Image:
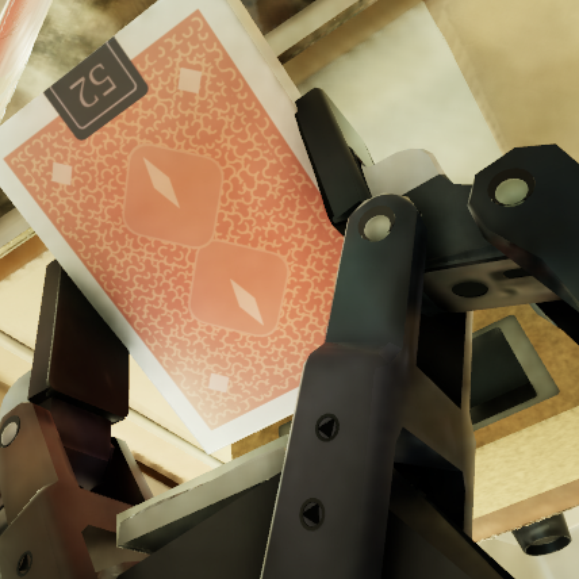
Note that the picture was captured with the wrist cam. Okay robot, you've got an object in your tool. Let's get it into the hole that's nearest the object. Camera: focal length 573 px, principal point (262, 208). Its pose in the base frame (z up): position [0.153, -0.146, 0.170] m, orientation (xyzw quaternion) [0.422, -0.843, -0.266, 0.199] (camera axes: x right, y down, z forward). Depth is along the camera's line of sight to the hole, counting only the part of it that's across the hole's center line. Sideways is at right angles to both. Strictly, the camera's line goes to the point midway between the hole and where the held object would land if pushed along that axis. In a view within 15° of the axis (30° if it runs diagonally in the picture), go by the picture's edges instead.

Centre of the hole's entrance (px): (401, 413)
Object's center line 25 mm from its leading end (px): (264, 301)
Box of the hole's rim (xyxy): [291, 325, 539, 499]
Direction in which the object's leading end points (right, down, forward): [0.56, 0.81, 0.16]
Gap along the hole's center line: 35 mm
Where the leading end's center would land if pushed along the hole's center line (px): (384, 434)

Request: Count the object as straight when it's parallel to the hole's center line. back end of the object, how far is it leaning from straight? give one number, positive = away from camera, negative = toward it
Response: +23°

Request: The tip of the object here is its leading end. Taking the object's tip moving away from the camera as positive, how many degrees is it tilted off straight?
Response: -23°

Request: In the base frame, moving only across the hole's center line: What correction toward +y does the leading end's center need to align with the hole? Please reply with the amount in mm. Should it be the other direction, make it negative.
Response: -7

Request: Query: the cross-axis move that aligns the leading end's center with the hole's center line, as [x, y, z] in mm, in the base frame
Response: [0.0, -6.7, -3.9]

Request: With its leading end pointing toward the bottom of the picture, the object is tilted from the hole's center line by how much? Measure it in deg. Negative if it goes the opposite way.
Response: +12
